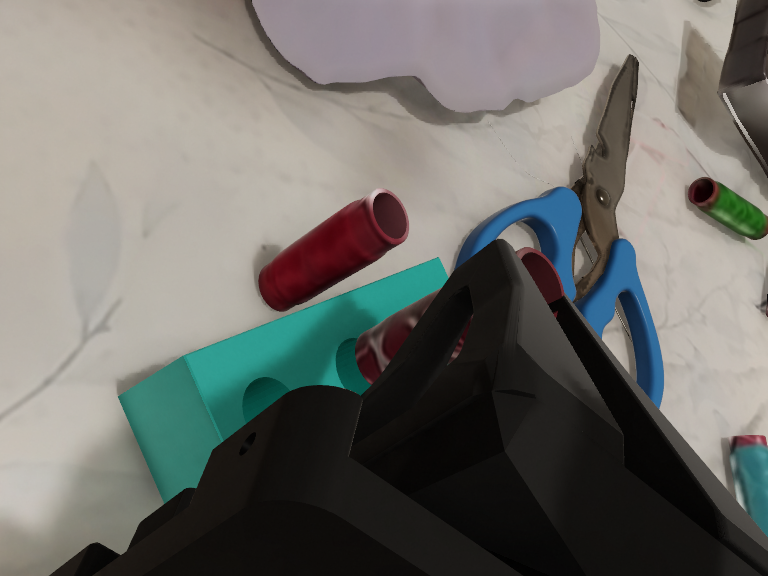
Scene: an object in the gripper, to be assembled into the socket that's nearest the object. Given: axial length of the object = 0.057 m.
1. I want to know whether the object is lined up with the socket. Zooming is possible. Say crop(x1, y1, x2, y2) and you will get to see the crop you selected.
crop(290, 280, 450, 440)
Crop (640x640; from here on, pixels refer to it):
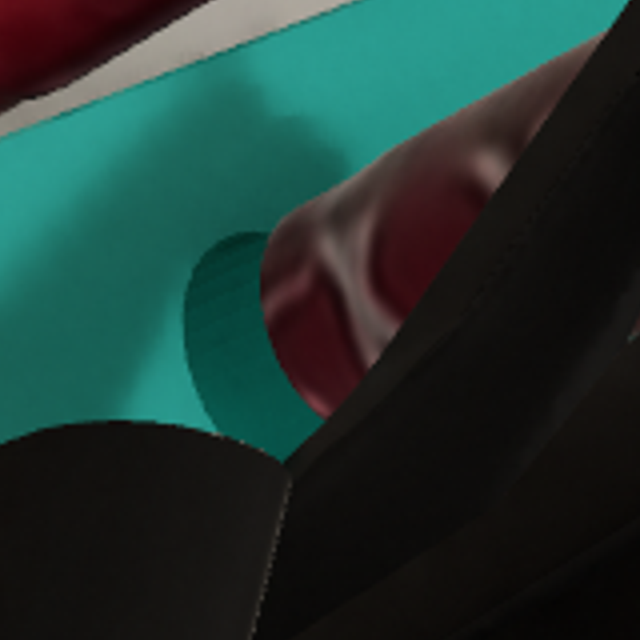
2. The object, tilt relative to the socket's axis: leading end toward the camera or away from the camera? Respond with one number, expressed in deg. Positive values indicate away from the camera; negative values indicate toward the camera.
0
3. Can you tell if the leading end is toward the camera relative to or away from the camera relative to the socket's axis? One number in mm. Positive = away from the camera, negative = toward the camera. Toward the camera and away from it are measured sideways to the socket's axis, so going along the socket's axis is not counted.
+2.5
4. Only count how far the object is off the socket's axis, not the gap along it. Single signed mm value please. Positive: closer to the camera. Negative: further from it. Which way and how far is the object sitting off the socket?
-2.5
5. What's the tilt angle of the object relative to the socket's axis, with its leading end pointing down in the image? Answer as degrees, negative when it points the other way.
+1
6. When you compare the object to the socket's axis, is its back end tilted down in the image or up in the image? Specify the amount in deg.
up, 1°
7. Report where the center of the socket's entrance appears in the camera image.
[285, 361]
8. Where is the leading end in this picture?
[346, 324]
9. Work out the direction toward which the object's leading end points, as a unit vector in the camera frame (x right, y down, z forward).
[-0.58, 0.34, 0.74]
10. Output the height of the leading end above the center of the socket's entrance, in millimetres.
3.9 mm
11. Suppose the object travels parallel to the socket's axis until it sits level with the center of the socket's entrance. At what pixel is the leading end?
[310, 340]
